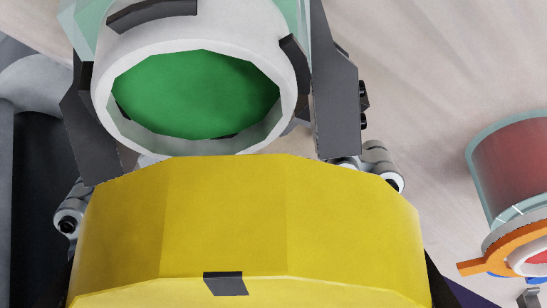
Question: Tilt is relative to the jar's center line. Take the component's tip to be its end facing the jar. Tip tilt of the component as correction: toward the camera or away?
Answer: As correction, the tip should be tilted 5° away from the camera.
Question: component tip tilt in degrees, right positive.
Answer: 4
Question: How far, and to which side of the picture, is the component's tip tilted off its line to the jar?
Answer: 4° to the right
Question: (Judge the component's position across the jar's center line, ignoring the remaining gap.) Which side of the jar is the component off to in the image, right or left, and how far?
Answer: Right, 10.4 mm
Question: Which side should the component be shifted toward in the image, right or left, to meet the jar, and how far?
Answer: Left, 10.4 mm
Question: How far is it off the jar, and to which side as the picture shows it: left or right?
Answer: 10.4 mm to the right
